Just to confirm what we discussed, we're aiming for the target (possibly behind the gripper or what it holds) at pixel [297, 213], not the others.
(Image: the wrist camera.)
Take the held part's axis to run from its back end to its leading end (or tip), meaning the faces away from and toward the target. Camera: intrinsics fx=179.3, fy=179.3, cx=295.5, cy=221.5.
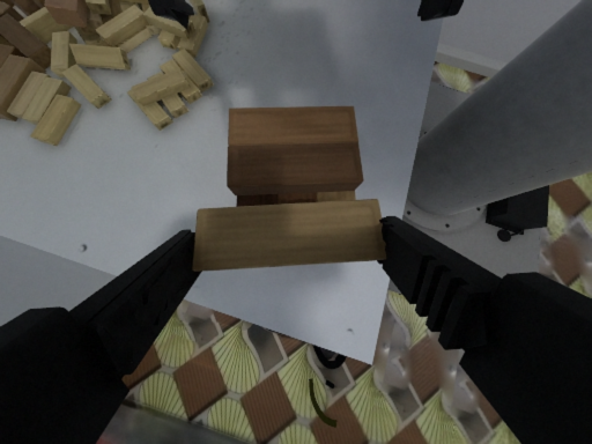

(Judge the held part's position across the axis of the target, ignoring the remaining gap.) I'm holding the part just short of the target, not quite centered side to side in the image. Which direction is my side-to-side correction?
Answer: Rightward.
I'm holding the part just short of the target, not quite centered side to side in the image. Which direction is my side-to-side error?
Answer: Leftward.
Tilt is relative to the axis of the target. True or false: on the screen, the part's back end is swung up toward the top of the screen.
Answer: True
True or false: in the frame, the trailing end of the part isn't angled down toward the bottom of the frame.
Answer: True
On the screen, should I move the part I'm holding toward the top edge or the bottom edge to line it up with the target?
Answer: top
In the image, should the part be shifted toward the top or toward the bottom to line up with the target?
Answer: Toward the top
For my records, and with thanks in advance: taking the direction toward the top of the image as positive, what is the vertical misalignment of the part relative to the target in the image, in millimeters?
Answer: -16 mm
